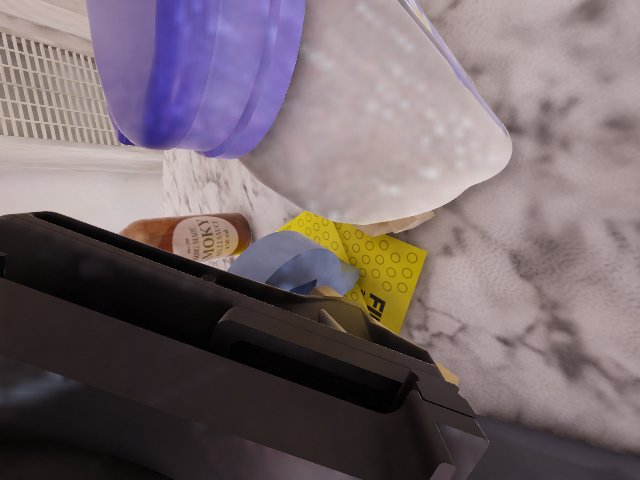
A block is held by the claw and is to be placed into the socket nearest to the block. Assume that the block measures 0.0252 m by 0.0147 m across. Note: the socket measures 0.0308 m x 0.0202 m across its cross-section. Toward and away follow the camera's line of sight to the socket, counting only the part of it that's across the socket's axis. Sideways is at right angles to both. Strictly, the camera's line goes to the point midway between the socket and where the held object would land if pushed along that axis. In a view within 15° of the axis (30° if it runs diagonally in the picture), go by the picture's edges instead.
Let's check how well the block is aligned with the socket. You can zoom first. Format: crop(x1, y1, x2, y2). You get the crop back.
crop(270, 260, 380, 370)
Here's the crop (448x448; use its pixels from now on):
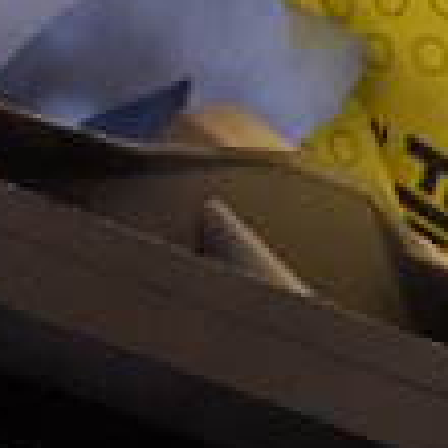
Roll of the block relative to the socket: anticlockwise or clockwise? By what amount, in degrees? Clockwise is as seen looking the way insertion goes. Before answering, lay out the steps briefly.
Across its leading end, its midline runs from (132, 260) to (205, 105)
Matched to the socket, that would run from (150, 251) to (187, 111)
So it's rolled about 19° clockwise
Answer: Clockwise, 19°
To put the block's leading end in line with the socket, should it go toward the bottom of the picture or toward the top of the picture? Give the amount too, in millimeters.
Down, 5.0 mm
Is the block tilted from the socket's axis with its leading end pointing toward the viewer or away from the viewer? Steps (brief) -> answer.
Leading end at (168, 183)
10 mm back along its center line: (221, 226)
If it were straight, that would be at (219, 225)
The difference has a component of 2.0 px away from the viewer
At about 3.25 px/mm, that's 2.0 / 3.25 = 0.6 mm
Its tail end leans asin(0.6 / 10) = 3° that way, so its leading end points toward the viewer
Answer: Toward
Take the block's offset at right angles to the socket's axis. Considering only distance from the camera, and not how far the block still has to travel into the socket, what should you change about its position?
Move it closer to the camera
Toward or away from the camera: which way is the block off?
Away from the camera
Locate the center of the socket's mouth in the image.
(120, 192)
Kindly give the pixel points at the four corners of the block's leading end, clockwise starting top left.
(175, 108), (233, 102), (161, 251), (99, 269)
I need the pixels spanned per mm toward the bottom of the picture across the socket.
7.6
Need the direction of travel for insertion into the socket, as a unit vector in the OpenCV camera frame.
[-0.71, -0.41, 0.58]
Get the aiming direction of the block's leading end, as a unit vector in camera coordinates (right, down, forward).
[-0.73, -0.43, 0.53]
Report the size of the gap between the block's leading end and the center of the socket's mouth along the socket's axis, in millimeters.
2.0 mm
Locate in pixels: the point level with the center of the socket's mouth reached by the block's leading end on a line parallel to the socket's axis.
(158, 175)
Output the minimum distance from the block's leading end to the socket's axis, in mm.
7.4 mm
